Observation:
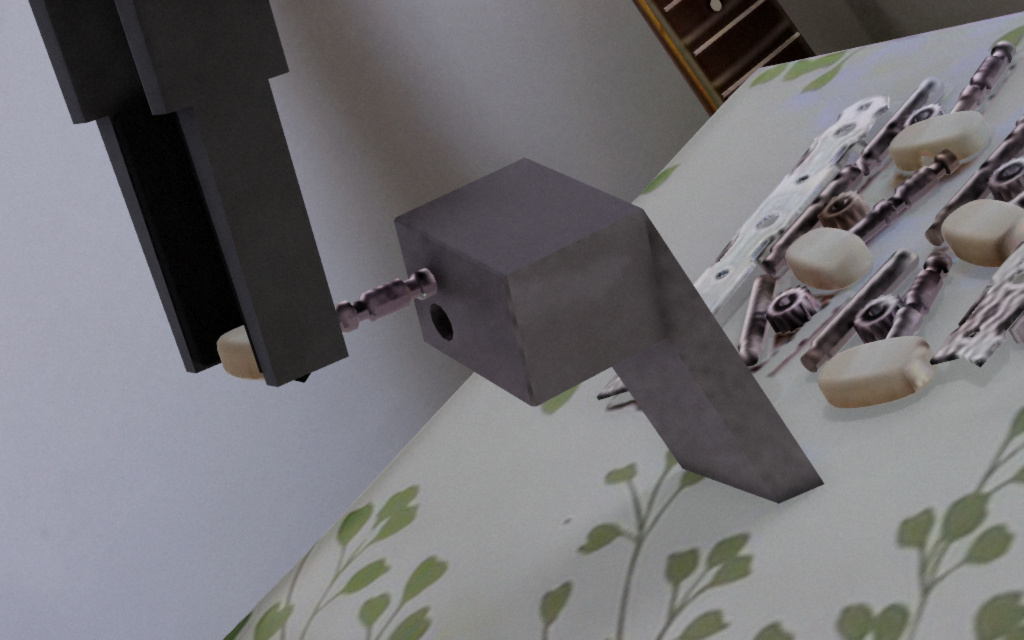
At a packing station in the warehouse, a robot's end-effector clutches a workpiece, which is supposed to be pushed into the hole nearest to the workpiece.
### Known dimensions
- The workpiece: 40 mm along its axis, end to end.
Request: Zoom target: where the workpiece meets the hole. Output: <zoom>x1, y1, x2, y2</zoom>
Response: <zoom>330, 180, 510, 360</zoom>
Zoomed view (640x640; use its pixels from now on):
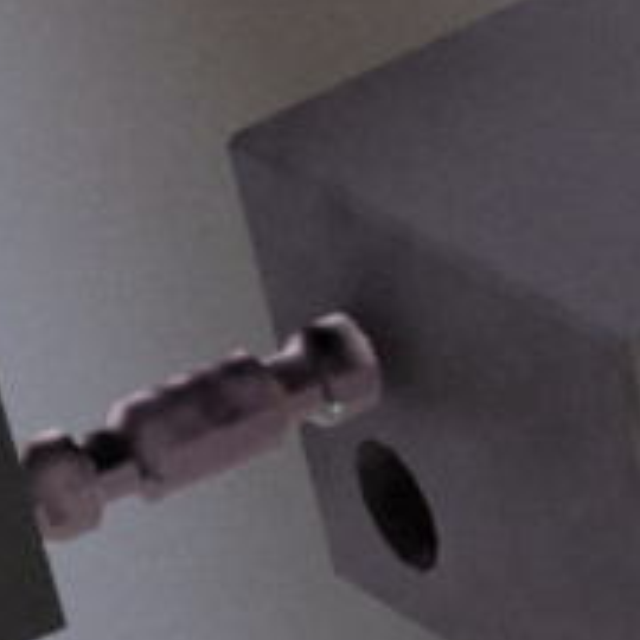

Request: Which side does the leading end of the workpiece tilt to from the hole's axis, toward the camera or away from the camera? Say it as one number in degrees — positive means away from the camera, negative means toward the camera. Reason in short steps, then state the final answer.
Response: If it were straight, the workpiece would be seen about 67° from end-on
It's seen about 63° from end-on
Its tail end leans 67 - 63 = 4° toward the camera, so its leading end points away from the camera
=> 4

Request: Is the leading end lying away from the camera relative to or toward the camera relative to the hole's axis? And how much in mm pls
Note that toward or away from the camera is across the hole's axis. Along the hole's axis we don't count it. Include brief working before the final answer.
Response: Leading end at (352, 360), hole at (396, 505)
Gap along the axis ≈ 0.6 mm
Pushed straight in, it lands at (362, 356)
Its miss has a component of 35.1 px toward the camera
Scale that way ≈ 7.81 px/mm
Offset = 35.1 / 7.81 = 4.5 mm
=> toward, 4.5 mm

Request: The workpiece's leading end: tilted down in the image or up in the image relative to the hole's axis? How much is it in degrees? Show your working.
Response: Leading end at (352, 360)
10 mm back along its center line: (182, 433)
If it were straight, that would be at (181, 443)
The difference has a component of 8.3 px up in the image
At about 20.66 px/mm, that's 8.3 / 20.66 = 0.4 mm
Its tail end leans asin(0.4 / 10) = 2° that way, so its leading end points down in the image
=> down, 2 degrees

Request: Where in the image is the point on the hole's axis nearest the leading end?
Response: (387, 510)
